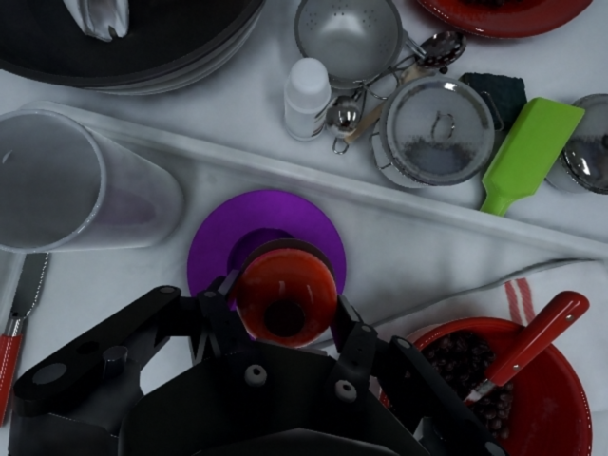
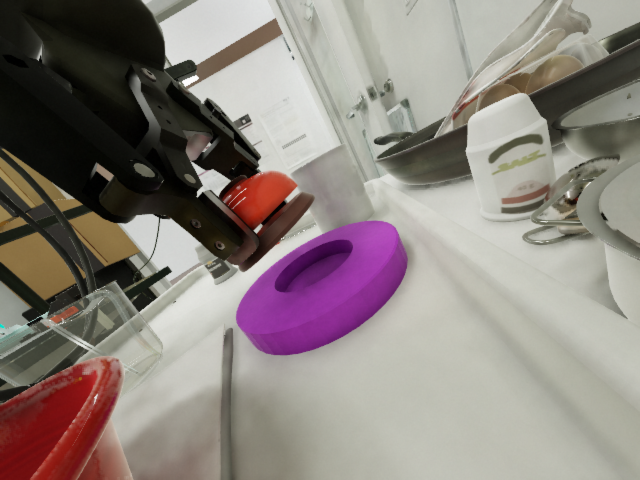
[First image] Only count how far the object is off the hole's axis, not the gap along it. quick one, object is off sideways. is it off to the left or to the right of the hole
to the right
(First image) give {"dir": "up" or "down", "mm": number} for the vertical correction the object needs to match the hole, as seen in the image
{"dir": "up", "mm": 7.6}
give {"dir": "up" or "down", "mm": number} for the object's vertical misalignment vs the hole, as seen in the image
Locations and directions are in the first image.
{"dir": "down", "mm": 7.6}
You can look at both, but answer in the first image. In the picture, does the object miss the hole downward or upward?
It misses downward in the picture.
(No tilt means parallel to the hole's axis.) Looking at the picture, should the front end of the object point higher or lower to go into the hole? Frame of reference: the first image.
lower
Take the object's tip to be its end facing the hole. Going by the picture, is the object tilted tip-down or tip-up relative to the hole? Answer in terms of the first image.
tip-up
